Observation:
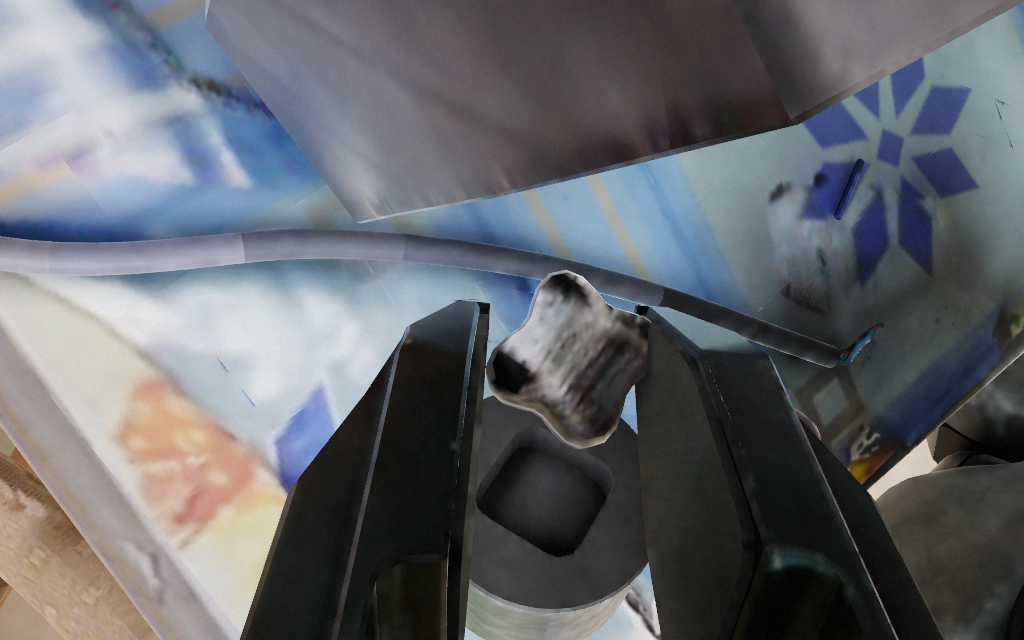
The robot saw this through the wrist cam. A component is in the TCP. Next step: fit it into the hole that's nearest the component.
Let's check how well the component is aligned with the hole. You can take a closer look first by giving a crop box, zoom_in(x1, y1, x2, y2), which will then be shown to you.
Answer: zoom_in(380, 210, 810, 640)
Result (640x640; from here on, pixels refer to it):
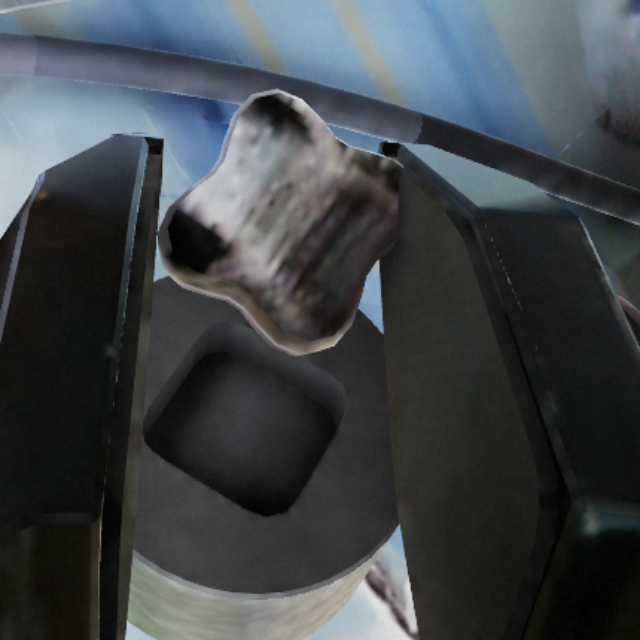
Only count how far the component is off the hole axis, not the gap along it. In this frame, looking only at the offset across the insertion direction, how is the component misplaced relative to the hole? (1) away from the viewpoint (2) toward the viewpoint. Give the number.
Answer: 1
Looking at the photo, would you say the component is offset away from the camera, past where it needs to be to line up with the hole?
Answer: Yes
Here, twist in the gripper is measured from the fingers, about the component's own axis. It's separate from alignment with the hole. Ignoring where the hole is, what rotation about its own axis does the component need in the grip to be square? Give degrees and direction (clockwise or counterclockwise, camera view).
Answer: 31° counterclockwise
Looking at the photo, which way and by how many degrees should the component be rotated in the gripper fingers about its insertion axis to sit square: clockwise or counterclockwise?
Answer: counterclockwise, 31°
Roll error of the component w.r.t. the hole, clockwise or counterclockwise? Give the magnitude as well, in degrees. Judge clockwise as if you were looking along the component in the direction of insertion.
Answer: clockwise, 1°
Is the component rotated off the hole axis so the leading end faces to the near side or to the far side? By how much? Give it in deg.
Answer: far side, 25°
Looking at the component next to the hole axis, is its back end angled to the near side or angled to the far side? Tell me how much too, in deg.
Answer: near side, 25°
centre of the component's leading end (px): (279, 235)
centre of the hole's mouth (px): (246, 413)
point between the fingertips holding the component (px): (280, 162)
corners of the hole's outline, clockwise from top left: (218, 308), (360, 391), (278, 531), (128, 437)
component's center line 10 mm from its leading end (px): (291, 218)
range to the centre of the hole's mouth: 13.2 cm
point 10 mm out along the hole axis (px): (258, 373)
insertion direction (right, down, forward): [-0.09, 0.59, 0.80]
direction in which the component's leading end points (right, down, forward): [-0.03, 0.20, 0.98]
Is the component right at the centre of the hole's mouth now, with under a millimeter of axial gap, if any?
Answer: no
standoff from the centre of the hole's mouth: 29.0 mm
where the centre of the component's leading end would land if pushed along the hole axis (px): (243, 373)
